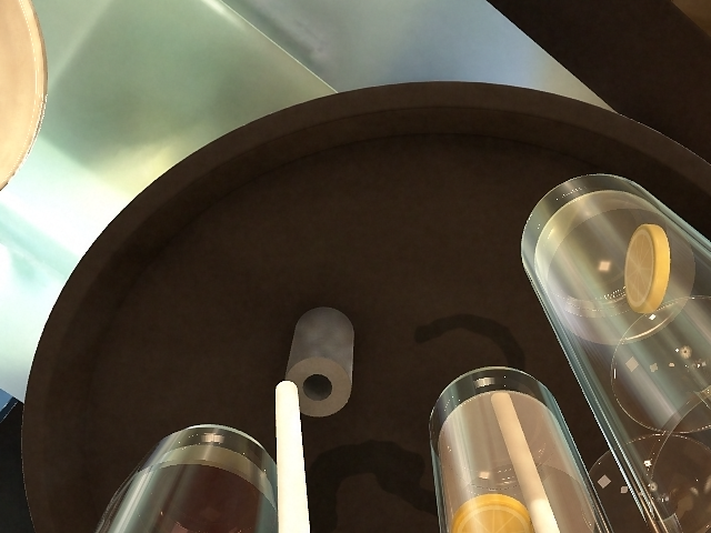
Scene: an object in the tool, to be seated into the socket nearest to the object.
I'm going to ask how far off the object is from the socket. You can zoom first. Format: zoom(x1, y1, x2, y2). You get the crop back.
zoom(220, 320, 380, 480)
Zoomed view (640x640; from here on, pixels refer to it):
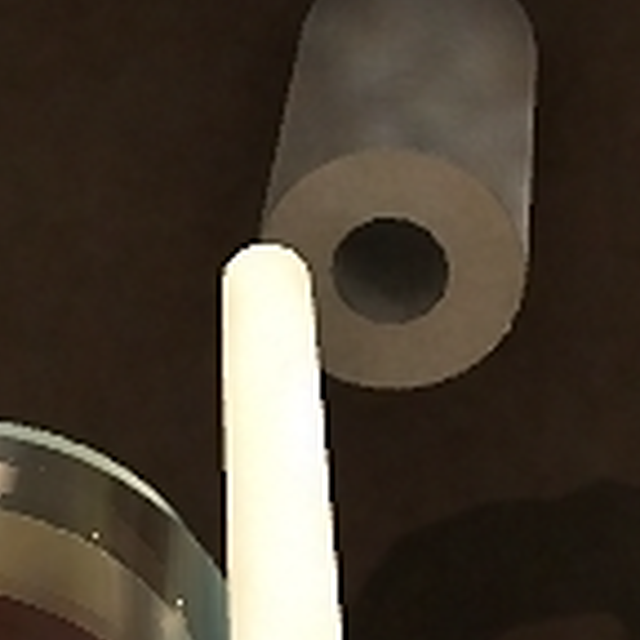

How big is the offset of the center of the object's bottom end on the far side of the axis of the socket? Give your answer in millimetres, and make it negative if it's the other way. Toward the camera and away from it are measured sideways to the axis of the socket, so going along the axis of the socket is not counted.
-1

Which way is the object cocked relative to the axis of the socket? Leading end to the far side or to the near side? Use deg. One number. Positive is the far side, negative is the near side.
6

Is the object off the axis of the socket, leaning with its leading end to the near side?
No

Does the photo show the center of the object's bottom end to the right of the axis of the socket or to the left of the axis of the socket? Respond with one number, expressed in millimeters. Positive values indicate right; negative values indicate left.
-11

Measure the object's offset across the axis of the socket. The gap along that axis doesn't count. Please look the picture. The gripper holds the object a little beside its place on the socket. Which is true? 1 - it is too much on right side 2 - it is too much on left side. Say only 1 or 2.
2

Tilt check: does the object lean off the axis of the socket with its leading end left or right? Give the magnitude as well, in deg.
Left, 6 deg

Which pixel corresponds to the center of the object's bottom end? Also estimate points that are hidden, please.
(266, 284)

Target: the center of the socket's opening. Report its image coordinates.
(390, 271)

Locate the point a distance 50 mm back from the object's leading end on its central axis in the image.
(280, 549)

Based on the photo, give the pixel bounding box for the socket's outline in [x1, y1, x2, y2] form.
[330, 218, 450, 323]

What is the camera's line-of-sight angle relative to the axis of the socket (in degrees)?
28 deg

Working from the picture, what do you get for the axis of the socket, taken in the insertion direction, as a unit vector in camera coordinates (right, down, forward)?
[0.02, -0.34, 0.94]

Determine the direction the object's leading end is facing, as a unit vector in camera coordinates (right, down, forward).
[-0.10, -0.26, 0.96]

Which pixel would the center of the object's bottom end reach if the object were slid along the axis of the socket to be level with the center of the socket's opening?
(274, 242)

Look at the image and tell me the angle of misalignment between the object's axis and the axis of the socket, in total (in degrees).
8 deg

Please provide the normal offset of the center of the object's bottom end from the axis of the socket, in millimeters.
11 mm
